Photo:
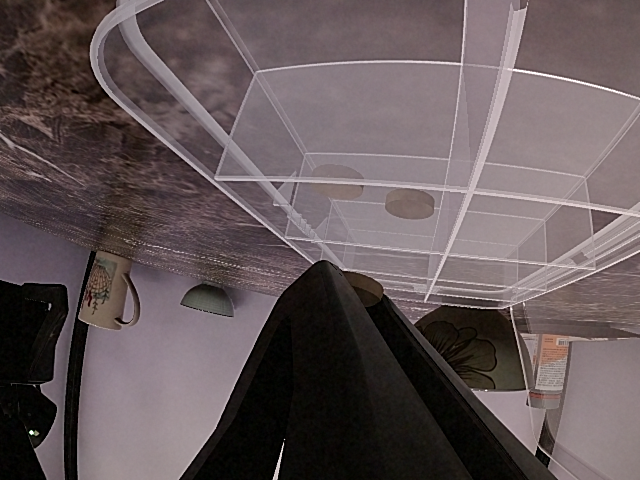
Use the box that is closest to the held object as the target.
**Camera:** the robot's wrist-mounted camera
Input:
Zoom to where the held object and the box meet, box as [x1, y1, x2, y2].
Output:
[180, 90, 530, 440]
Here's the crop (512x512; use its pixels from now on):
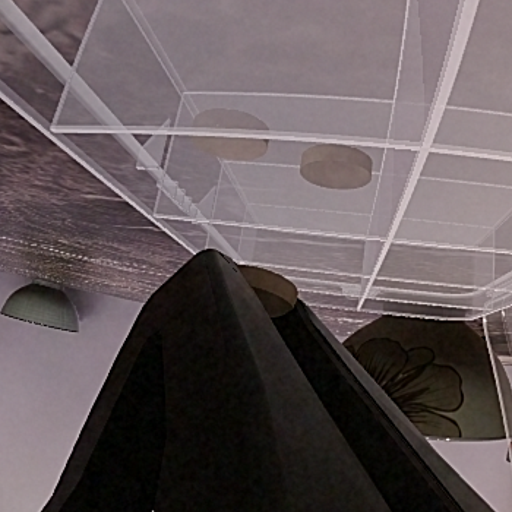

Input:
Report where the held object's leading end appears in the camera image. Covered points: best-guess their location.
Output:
(259, 274)

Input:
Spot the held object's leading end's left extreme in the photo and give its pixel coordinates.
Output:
(219, 264)

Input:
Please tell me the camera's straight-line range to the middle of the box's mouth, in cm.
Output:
7.0 cm

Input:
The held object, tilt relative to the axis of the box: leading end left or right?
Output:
right

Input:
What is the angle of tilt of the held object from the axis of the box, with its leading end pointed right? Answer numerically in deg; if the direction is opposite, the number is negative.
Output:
5

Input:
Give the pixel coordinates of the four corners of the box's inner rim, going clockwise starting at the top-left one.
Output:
(155, 217), (385, 241), (370, 277), (204, 257)

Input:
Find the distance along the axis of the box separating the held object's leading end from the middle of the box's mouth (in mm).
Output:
4.4

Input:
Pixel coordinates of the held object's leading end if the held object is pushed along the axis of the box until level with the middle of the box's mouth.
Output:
(264, 245)

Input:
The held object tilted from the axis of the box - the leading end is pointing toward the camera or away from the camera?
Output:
away

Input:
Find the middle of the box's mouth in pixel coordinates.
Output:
(277, 251)

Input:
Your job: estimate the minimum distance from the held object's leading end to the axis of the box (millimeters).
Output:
3.4
